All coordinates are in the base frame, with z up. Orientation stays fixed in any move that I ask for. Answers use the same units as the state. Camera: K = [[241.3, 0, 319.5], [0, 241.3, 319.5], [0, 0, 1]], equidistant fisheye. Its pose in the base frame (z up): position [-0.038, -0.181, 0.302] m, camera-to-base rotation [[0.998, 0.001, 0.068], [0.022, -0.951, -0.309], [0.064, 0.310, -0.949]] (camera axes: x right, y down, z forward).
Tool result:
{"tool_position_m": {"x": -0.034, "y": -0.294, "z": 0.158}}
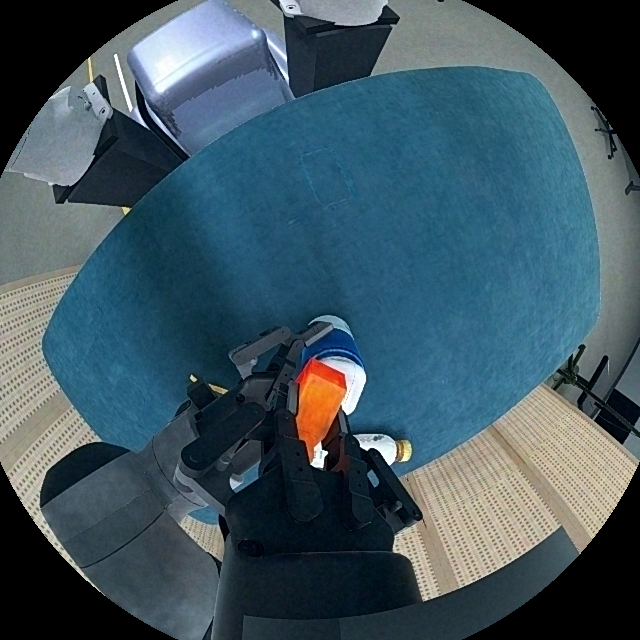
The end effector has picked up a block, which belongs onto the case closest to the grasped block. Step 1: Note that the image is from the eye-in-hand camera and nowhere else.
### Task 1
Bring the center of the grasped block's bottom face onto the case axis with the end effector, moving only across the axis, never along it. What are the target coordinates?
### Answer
{"x": -0.009, "y": -0.301, "z": 0.158}
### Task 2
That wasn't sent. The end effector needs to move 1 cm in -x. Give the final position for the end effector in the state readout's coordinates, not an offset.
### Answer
{"x": -0.044, "y": -0.294, "z": 0.158}
